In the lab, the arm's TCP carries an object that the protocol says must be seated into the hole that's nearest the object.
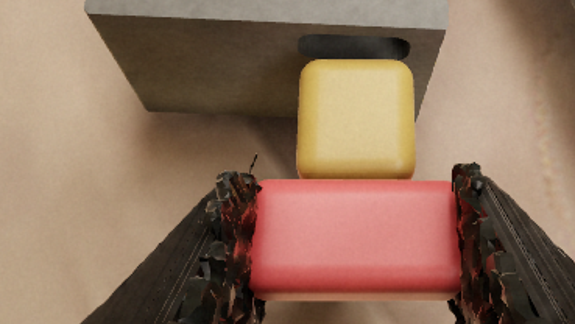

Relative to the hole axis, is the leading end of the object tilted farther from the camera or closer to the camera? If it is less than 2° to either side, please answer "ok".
farther
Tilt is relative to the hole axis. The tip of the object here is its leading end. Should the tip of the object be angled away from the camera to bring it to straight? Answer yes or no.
no
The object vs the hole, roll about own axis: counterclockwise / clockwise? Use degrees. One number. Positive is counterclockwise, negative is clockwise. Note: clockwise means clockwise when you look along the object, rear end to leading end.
+2
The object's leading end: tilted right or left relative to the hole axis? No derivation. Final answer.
left
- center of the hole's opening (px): (353, 48)
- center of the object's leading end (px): (356, 64)
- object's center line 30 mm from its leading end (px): (356, 277)
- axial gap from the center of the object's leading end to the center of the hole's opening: 3 mm
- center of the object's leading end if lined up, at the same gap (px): (352, 69)
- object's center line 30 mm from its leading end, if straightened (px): (349, 280)
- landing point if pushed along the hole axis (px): (357, 43)
